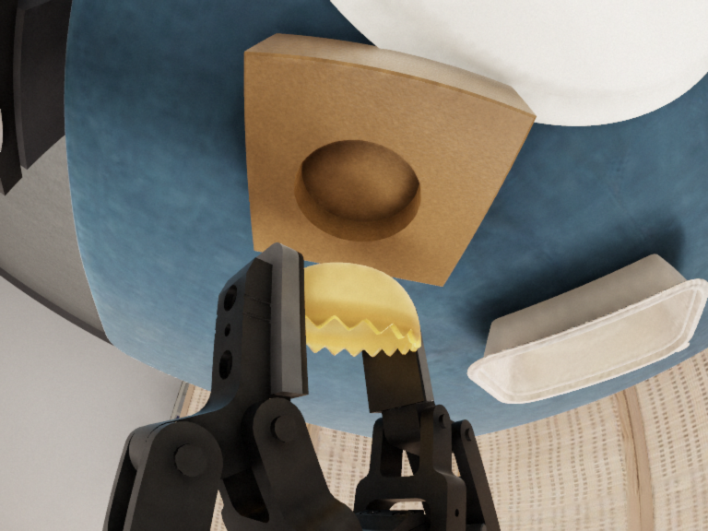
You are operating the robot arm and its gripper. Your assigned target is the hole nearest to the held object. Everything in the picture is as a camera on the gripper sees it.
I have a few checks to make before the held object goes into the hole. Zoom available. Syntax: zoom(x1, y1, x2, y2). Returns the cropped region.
zoom(220, 60, 590, 430)
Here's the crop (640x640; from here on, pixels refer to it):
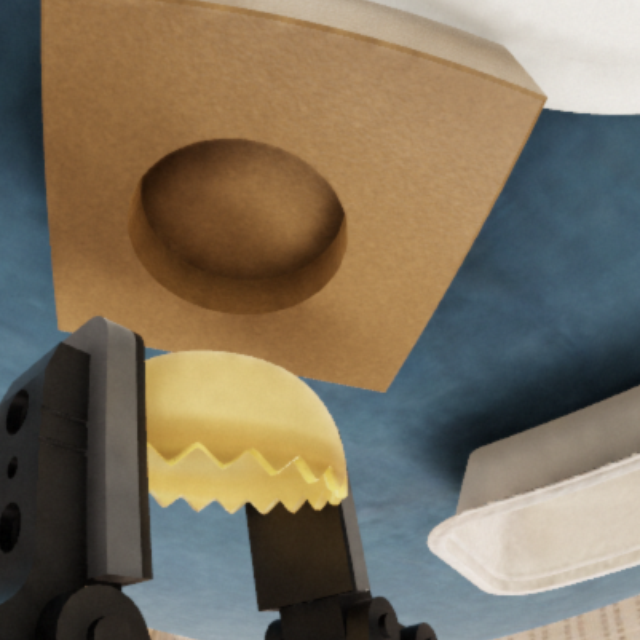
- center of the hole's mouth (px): [235, 236]
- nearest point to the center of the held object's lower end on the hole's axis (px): [212, 365]
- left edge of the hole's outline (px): [127, 219]
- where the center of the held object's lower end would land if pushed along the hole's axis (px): [238, 247]
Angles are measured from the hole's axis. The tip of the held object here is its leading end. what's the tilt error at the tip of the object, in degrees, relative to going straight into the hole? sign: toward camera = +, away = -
+16°
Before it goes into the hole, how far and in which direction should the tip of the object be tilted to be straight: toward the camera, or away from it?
16° away from the camera
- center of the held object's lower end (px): [216, 376]
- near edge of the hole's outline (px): [252, 140]
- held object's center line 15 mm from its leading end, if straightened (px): [205, 447]
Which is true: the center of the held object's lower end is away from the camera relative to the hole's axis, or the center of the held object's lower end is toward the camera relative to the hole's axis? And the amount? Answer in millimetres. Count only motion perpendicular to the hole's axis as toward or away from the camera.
3 mm away
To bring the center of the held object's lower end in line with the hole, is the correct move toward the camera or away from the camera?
toward
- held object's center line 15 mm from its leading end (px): [210, 457]
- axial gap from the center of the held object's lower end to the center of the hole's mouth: 37 mm
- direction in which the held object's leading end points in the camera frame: [0.07, -0.91, 0.40]
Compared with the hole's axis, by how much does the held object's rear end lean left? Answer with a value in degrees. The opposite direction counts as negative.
-5
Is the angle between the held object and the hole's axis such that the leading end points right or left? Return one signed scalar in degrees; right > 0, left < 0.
-5
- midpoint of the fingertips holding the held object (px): [201, 419]
